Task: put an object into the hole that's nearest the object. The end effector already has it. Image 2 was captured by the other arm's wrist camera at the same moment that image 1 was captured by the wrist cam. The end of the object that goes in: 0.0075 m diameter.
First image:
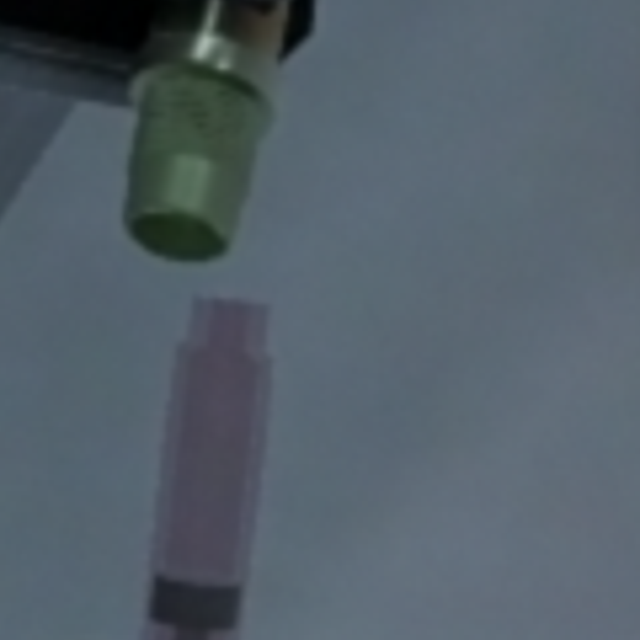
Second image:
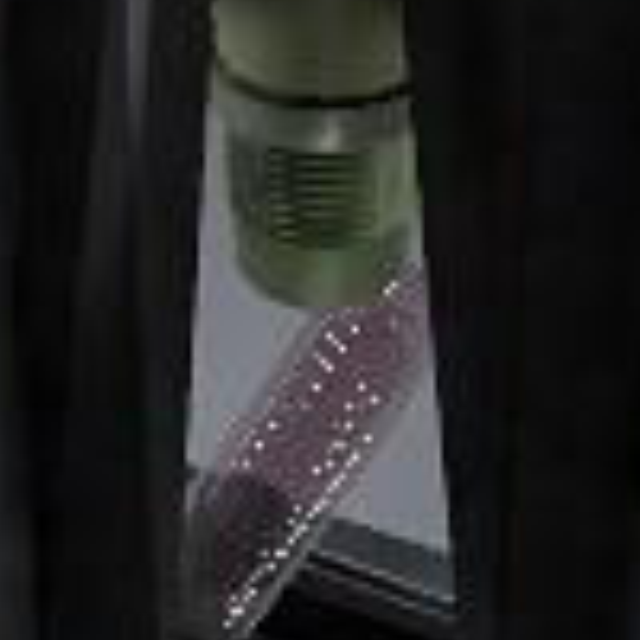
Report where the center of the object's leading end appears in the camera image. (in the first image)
(232, 299)

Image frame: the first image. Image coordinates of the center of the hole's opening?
(177, 237)

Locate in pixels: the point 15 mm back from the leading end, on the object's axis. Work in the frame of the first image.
(206, 513)

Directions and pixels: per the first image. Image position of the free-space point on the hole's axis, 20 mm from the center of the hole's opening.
(126, 498)

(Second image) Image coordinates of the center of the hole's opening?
(321, 262)

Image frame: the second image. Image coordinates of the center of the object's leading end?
(401, 293)

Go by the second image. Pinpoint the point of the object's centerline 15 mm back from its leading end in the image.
(284, 467)

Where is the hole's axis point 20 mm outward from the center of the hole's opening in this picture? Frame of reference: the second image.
(320, 548)

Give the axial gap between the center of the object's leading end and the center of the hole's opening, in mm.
5.6

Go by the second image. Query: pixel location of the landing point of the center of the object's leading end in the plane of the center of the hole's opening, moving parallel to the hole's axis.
(403, 207)

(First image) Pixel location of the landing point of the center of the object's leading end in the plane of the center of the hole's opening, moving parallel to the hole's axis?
(246, 225)

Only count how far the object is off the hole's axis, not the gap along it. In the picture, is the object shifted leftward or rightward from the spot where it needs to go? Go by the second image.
It's shifted rightward.

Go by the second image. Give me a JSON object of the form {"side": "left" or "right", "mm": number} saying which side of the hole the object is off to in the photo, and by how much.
{"side": "right", "mm": 4.0}

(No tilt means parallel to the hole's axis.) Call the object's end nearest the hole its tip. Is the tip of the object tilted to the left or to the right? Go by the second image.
The tip is tilted to the right.

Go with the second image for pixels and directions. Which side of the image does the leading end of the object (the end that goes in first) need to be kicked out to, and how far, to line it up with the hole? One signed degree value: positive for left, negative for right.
24°

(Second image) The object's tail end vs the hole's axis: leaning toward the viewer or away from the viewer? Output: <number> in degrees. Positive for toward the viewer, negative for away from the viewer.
-4

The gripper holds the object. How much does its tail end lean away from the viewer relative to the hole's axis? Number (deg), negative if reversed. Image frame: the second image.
4

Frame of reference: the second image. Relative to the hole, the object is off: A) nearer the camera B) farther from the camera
B

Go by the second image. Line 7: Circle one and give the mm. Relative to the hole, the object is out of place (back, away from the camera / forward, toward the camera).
Back, away from the camera, 4.8 mm
